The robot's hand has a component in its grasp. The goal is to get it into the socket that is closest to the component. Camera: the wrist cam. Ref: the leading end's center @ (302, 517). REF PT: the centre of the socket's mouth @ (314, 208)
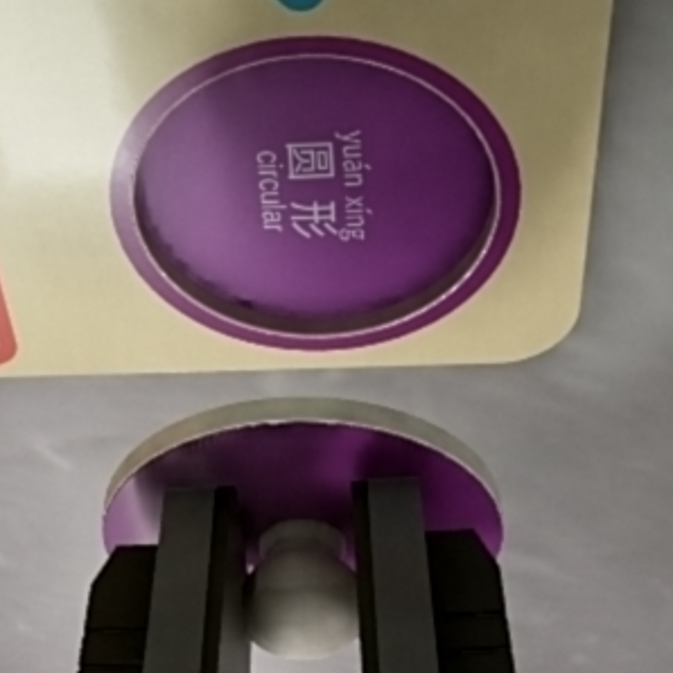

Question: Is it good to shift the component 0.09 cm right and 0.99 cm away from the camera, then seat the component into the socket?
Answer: Not yet. That move goes the wrong way. Swing the component's rear end 4° toward the camera, pivoting on its leading end. Shift the component 0.09 cm right and 0.99 cm toward the camera. Then push it straight in.
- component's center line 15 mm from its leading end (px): (302, 641)
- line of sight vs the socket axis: 41°
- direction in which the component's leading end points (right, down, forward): [0.01, -0.78, 0.63]
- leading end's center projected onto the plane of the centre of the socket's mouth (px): (306, 269)
